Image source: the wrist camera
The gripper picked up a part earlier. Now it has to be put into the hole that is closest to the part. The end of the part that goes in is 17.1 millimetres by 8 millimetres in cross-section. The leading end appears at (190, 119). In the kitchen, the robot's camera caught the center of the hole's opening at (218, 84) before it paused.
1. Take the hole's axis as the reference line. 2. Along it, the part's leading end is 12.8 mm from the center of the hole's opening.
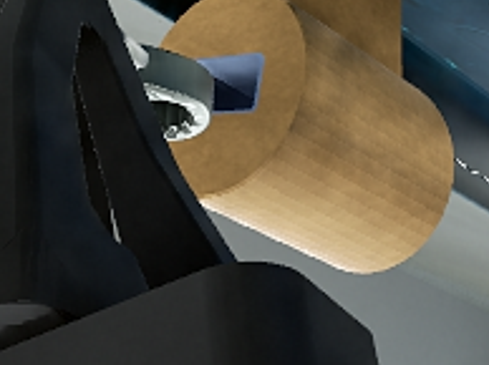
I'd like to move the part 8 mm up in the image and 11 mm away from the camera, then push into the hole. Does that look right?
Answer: Not yet. Swing the part's rear end 9 deg down in the image, pivoting on its leading end. Twist it 14 deg clockwise, as seen from its rear end. Then make that move, and slide it straight in.
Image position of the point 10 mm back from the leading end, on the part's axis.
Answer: (159, 92)
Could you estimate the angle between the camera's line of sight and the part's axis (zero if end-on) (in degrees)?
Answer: 44 deg
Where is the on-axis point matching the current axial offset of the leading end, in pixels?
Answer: (176, 60)
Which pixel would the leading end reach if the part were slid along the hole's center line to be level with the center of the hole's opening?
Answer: (234, 142)
